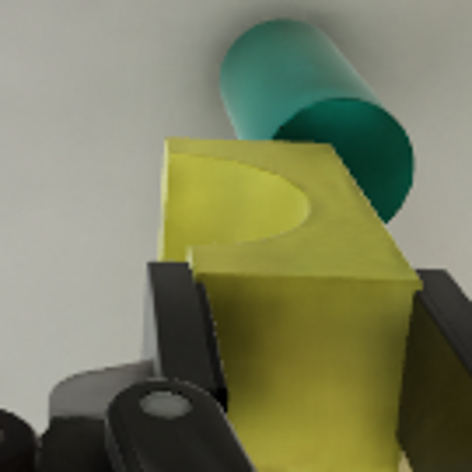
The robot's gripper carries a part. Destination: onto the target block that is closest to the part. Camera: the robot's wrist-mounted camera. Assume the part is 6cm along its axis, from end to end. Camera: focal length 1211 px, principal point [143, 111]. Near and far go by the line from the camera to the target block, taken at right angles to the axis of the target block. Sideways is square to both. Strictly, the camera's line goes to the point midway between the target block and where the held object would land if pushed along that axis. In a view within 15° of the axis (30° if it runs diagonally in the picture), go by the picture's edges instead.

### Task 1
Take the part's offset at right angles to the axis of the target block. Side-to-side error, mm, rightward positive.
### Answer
-19.0 mm

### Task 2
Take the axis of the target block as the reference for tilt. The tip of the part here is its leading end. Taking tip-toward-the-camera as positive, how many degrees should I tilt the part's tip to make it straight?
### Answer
3 degrees
